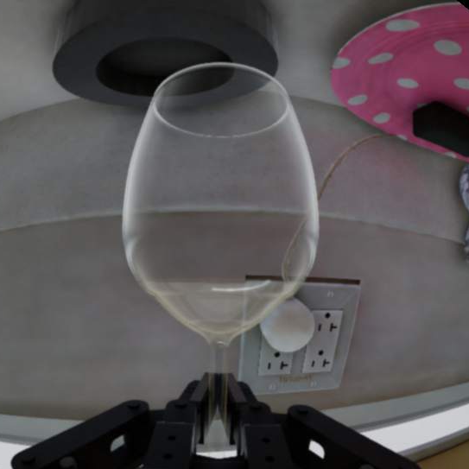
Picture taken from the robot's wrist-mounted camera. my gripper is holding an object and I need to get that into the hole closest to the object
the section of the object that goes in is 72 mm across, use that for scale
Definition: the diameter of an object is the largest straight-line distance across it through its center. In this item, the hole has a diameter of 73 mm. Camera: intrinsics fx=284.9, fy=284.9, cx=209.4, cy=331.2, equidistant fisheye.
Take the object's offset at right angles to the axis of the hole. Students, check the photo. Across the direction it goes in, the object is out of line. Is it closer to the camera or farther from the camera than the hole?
Closer
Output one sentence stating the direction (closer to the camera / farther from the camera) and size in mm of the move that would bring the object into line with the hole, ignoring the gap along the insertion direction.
Move it 10.5 mm farther from the camera.
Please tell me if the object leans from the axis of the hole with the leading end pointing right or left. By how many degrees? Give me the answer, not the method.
right, 1.4 deg
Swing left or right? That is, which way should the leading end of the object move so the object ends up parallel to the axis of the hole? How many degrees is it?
left, 1.4 deg
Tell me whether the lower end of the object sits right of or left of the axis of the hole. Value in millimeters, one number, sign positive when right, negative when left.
28.5
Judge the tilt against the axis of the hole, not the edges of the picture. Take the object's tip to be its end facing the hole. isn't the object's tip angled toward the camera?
no
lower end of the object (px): [221, 105]
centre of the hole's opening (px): [164, 72]
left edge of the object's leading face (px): [152, 105]
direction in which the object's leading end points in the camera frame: [0.01, -0.99, -0.15]
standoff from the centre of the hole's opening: 26.4 mm
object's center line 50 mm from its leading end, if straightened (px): [221, 200]
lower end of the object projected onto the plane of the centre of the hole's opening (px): [220, 63]
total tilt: 14.6 deg
